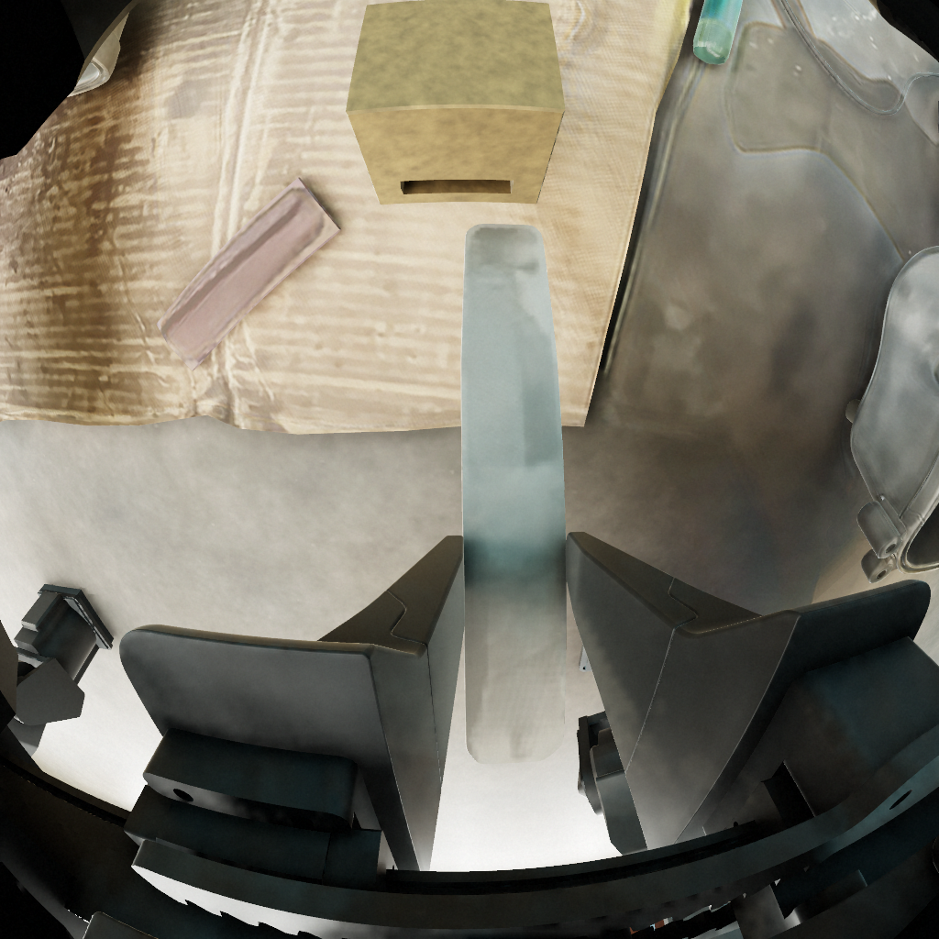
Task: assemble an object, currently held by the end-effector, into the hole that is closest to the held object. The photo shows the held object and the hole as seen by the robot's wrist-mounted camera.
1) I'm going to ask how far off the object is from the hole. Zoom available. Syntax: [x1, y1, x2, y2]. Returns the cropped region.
[300, 140, 700, 540]
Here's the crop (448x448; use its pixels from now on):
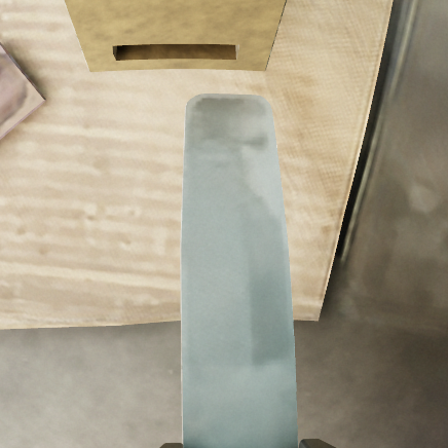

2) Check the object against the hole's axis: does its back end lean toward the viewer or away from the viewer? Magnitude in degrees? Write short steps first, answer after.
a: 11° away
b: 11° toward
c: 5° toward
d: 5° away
If it were straight, the object would be seen about 62° from end-on
It's seen about 51° from end-on
Its back end leans 62 - 51 = 11° toward the viewer, so its leading end points away from the viewer
Answer: b

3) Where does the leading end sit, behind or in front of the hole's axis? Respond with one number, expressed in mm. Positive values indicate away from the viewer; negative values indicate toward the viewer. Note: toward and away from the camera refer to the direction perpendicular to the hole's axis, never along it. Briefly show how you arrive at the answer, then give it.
Leading end at (229, 94), hole at (175, 51)
Gap along the axis ≈ 2.8 mm
Pushed straight in, it lands at (228, 86)
Its miss has a component of 34.7 px away from the viewer
Scale that way ≈ 1.9 px/mm
Offset = 34.7 / 1.9 = 18.3 mm
Answer: 18.3
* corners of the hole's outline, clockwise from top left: (111, 45), (240, 45), (237, 59), (114, 60)
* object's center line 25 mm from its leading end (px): (233, 172)
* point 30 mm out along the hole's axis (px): (174, 164)
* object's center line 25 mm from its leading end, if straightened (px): (230, 180)
